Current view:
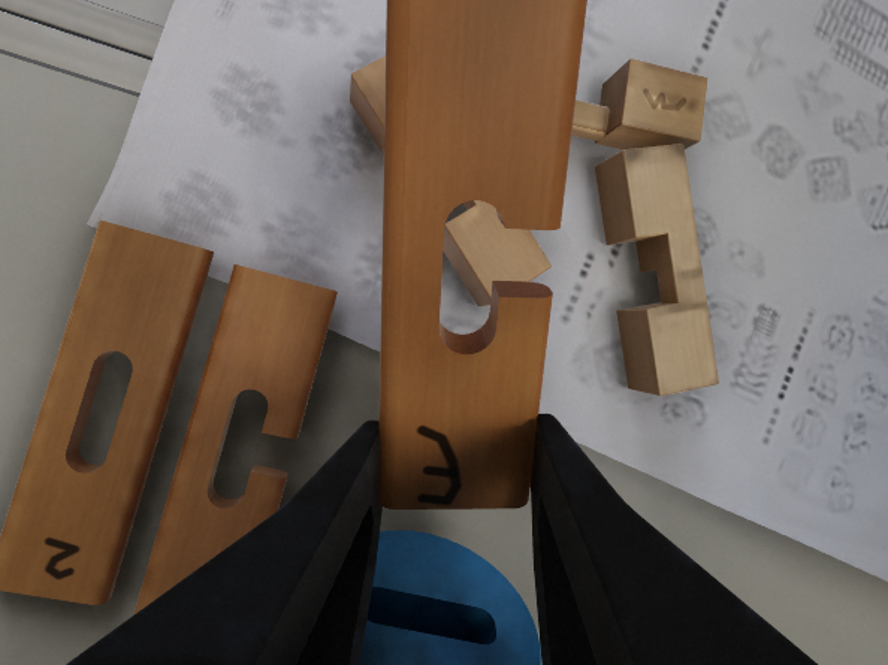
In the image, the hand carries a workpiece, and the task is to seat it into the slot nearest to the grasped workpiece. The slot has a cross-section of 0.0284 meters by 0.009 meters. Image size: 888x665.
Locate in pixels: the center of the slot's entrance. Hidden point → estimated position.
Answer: (429, 615)
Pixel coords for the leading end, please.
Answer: (453, 494)
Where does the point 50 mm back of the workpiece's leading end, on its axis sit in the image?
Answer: (471, 230)
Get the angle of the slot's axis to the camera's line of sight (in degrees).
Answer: 46°
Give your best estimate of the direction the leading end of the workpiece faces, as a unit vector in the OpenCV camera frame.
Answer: [-0.07, 0.94, 0.34]
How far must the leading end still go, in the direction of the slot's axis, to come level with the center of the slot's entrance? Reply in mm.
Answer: 28.9 mm
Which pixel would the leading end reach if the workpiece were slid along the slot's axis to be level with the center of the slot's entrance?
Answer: (406, 609)
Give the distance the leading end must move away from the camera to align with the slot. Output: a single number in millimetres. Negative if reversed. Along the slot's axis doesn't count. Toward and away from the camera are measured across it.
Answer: 1.2
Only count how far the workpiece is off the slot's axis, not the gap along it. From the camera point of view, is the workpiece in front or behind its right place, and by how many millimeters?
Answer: In front, 1.2 mm
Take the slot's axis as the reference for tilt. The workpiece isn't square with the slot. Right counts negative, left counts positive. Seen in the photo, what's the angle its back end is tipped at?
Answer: 15°
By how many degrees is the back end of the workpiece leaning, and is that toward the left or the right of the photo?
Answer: 15°, toward the left.
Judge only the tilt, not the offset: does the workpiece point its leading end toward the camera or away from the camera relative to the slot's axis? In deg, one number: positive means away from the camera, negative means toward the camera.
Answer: 4
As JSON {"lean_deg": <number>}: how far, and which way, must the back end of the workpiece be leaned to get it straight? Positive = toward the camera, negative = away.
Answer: {"lean_deg": -4}
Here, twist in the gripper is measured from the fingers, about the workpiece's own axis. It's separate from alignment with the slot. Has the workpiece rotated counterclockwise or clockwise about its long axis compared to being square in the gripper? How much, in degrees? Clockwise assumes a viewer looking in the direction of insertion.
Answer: counterclockwise, 6°
